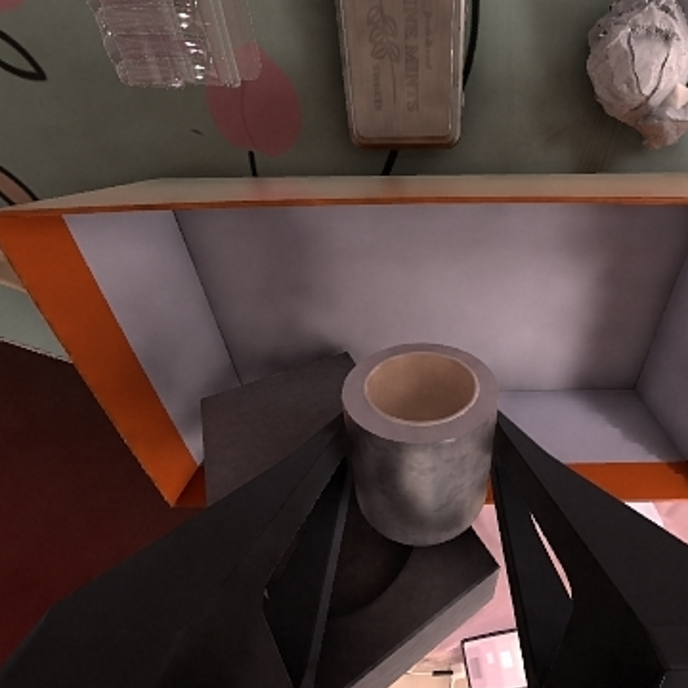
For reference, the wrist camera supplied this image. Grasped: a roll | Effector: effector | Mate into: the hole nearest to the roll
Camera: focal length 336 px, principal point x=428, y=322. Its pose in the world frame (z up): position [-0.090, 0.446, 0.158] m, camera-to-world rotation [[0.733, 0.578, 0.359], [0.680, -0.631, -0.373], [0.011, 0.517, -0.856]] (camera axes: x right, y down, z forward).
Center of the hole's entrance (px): x=339, y=520
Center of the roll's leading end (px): x=421, y=479
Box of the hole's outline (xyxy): [253, 453, 417, 620]
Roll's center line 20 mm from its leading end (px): x=421, y=438
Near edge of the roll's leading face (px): x=438, y=545
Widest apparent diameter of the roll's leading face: 131 px
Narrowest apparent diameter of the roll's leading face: 116 px
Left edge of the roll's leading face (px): x=356, y=492
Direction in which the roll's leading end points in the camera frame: [0.00, 0.88, 0.47]
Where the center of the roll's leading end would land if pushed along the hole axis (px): x=421, y=484
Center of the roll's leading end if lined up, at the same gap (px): x=338, y=514

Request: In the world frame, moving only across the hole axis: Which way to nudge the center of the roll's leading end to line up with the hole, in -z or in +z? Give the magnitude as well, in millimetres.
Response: 12 mm +z

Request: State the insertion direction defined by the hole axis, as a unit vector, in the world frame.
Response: [0.68, -0.73, 0.00]

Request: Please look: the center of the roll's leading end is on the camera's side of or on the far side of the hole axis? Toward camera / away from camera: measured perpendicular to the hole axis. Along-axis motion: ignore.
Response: Far side

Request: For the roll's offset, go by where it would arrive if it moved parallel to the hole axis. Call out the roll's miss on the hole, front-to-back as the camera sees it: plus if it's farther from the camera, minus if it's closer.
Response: +6 mm

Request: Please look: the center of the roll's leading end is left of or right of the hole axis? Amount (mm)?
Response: 29 mm right

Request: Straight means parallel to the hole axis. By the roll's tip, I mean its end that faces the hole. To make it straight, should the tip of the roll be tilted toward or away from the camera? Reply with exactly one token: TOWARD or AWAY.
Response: AWAY

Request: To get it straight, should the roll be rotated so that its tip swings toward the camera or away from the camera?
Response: Away from the camera

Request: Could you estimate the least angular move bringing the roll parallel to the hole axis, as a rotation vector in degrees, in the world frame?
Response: [2, 2, 0]

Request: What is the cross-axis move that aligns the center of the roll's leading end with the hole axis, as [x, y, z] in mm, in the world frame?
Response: [-19.8, -18.3, 12.2]
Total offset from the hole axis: 30 mm
